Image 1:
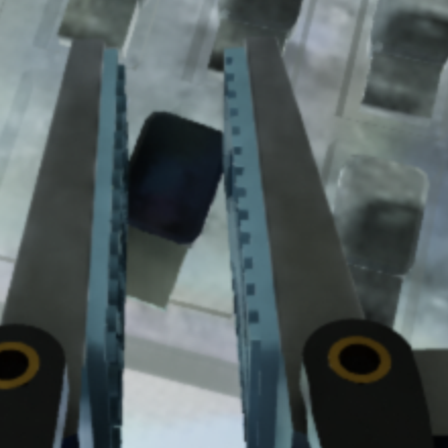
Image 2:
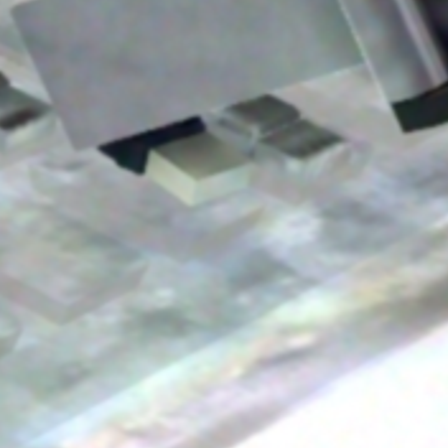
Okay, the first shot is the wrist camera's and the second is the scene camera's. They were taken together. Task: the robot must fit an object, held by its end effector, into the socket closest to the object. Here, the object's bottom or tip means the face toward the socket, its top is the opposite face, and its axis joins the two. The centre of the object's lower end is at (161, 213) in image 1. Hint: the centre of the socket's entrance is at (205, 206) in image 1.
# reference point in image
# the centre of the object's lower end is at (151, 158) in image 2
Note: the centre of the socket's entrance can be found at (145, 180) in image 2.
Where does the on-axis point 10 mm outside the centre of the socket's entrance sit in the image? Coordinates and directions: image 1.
(205, 187)
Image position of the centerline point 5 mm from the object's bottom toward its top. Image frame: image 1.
(161, 207)
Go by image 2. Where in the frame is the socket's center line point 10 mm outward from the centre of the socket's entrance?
(150, 123)
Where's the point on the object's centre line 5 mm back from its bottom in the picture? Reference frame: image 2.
(157, 130)
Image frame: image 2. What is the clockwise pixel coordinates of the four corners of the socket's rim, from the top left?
(20, 159), (104, 121), (271, 201), (189, 243)
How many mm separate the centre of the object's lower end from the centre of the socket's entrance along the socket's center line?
8 mm
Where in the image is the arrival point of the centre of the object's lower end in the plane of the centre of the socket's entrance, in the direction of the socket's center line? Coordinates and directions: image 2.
(147, 205)
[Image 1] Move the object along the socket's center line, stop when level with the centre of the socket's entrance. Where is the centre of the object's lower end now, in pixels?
(163, 228)
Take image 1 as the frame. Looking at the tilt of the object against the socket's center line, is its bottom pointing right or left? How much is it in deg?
1° left
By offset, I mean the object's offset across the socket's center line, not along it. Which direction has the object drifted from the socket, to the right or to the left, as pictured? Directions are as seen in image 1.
It has drifted to the left.
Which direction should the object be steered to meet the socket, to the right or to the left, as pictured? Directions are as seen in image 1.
It should be steered to the right.
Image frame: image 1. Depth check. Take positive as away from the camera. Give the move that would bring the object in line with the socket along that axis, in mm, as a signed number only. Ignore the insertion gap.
+3
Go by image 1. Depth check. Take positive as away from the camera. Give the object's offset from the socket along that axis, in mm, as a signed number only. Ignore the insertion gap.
-3
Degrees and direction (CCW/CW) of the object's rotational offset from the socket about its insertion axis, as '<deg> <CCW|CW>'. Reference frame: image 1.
5 CW
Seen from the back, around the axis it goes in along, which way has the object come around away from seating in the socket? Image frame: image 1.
Clockwise
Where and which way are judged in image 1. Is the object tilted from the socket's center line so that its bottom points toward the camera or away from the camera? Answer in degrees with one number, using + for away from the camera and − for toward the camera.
6
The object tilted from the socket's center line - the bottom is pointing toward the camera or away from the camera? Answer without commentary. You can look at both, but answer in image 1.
away
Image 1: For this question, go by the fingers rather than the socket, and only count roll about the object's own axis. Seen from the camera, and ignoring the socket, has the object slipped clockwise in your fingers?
Yes
